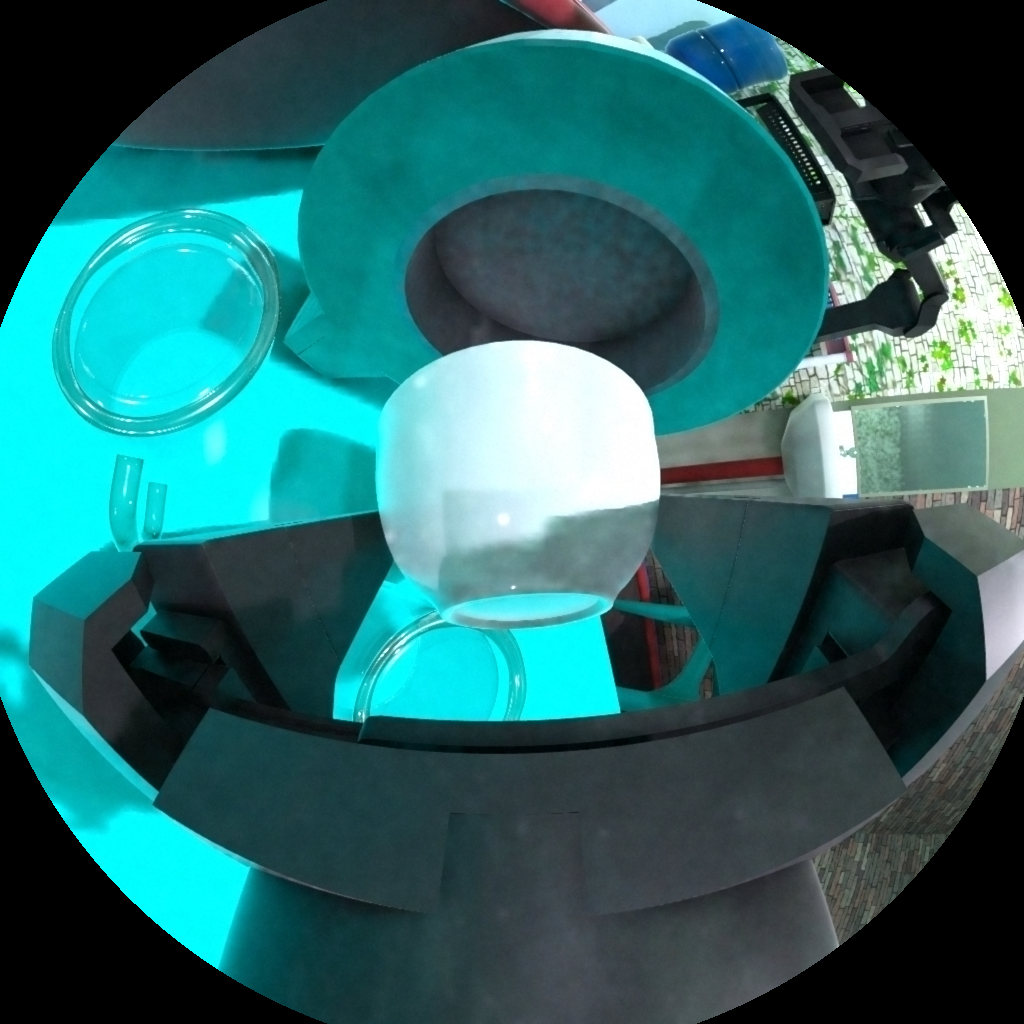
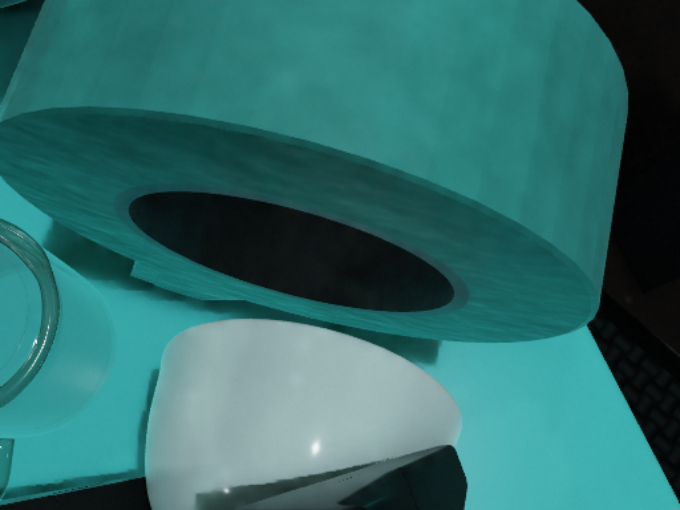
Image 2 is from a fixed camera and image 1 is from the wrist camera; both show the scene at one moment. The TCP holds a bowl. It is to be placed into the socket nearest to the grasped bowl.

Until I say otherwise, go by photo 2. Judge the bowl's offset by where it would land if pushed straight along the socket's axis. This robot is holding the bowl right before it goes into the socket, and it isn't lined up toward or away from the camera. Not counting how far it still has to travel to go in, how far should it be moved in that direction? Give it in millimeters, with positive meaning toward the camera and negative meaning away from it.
+20.2 mm
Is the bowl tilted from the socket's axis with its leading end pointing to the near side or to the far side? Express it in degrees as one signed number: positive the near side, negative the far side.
-19
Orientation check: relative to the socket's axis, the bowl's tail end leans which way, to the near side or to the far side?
near side
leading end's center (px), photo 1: (515, 450)
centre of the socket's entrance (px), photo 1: (550, 322)
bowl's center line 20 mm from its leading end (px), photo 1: (519, 509)
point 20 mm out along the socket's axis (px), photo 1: (540, 378)
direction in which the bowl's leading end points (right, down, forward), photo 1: [-0.05, -0.89, 0.46]
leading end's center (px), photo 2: (310, 398)
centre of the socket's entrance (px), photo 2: (291, 261)
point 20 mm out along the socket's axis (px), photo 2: (270, 336)
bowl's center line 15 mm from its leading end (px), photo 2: (297, 450)
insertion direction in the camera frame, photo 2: [0.24, -0.93, 0.27]
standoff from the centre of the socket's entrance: 30.9 mm
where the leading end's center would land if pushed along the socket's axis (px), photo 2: (337, 291)
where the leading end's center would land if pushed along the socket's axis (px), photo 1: (532, 368)
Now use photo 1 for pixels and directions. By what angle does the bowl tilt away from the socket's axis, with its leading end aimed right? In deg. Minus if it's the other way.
-12
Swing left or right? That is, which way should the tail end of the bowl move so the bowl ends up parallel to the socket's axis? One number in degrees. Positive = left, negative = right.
12
